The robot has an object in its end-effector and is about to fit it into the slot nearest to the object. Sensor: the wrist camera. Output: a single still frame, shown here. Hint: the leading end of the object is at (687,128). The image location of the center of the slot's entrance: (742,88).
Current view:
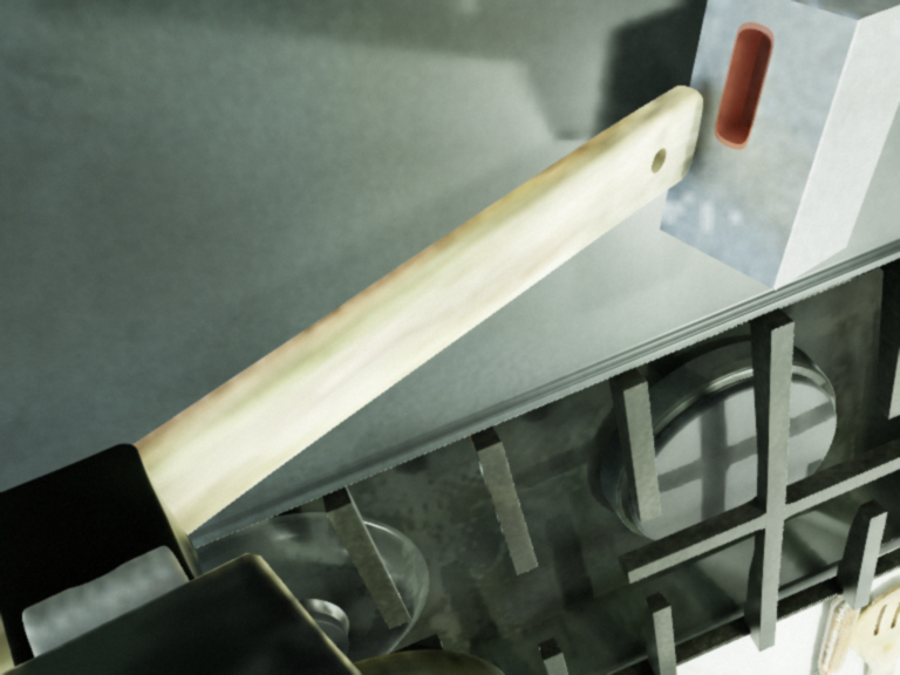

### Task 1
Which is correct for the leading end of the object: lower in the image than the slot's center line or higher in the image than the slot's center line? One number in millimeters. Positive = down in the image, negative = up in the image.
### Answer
4.2
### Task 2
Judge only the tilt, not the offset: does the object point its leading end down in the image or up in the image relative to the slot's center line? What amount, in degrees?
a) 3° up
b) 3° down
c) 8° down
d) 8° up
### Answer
d
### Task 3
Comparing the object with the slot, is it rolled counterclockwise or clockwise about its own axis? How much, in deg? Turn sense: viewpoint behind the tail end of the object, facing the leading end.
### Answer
1° clockwise
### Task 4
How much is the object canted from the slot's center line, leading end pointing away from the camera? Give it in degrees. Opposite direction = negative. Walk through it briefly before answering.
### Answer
If it were straight, the object would be seen about 39° from end-on
It's seen about 34° from end-on
Its tail end leans 39 - 34 = 5° towards the camera, so its leading end points away from the camera
Answer: 5
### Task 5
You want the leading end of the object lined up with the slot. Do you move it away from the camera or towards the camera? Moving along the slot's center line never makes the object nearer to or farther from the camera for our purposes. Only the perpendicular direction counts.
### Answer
towards
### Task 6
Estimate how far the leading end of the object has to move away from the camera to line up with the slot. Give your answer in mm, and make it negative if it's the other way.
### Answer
-17.4
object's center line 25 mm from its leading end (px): (637,165)
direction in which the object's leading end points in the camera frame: [0.64, -0.49, 0.58]
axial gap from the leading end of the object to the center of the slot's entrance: 2.0 mm
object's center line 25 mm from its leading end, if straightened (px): (623,154)
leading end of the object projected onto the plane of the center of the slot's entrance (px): (692,126)
